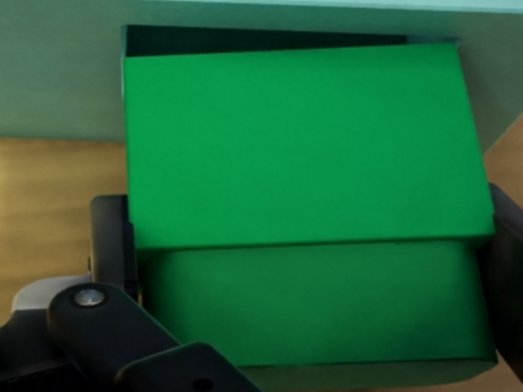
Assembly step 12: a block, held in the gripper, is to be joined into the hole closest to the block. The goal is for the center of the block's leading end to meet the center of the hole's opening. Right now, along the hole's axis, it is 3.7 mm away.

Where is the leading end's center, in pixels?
(277, 88)
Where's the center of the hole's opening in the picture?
(277, 73)
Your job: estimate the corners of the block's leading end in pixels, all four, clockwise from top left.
(122, 57), (457, 41), (411, 115), (125, 127)
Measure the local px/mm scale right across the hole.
4.9
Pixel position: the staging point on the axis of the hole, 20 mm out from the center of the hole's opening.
(279, 161)
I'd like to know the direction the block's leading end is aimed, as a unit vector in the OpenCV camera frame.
[-0.03, -0.91, 0.42]
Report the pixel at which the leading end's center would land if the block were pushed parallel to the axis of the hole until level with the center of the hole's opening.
(277, 72)
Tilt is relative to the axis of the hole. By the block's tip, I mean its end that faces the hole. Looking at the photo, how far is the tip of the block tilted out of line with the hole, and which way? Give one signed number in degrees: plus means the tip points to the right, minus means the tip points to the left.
-5°
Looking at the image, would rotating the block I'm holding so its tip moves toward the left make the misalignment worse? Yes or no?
Yes
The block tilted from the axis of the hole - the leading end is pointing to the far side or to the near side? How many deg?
1° to the near side
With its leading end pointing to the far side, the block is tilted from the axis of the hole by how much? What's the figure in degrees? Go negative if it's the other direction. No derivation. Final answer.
-1
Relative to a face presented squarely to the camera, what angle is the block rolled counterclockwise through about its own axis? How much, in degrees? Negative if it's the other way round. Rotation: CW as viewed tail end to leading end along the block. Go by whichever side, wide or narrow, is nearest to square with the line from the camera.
-11
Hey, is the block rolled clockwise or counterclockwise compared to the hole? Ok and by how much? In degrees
1° counterclockwise
